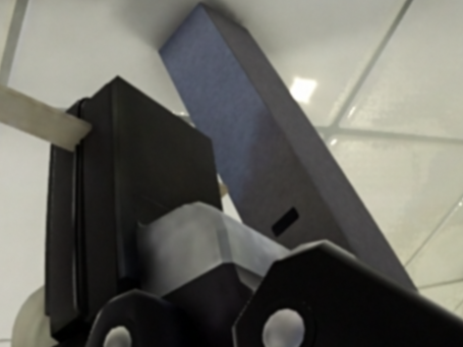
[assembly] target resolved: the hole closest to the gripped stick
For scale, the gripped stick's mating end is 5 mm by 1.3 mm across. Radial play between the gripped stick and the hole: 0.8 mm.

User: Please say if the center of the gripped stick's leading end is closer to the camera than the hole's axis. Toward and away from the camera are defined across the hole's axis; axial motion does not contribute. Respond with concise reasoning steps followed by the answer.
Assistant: Leading end at (219, 196), hole at (285, 222)
Gap along the axis ≈ 12.5 mm
Pushed straight in, it lands at (264, 210)
Its miss has a component of 23.3 px farther from the camera
Scale that way ≈ 4.04 px/mm
Offset = 23.3 / 4.04 = 5.8 mm
Answer: no
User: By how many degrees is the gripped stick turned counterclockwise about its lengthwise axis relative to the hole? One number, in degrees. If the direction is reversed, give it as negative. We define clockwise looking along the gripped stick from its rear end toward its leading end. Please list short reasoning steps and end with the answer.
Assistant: Across its leading end, its midline runs from (210, 205) to (229, 187)
Matched to the hole, that would run from (210, 204) to (229, 187)
So it's rolled about 2° counterclockwise
Answer: 2
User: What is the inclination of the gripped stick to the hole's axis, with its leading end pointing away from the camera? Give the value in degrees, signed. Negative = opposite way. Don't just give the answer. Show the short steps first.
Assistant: If it were straight, the gripped stick would be seen about 46° from end-on
It's seen about 40° from end-on
Its rear end leans 46 - 40 = 6° closer to the camera, so its leading end points farther from the camera
Answer: 6
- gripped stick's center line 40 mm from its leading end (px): (39, 122)
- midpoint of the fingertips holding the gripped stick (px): (131, 126)
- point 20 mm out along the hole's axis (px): (210, 199)
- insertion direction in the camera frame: [0.69, 0.24, 0.68]
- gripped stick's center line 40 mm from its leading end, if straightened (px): (21, 133)
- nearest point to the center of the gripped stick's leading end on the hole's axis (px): (240, 208)
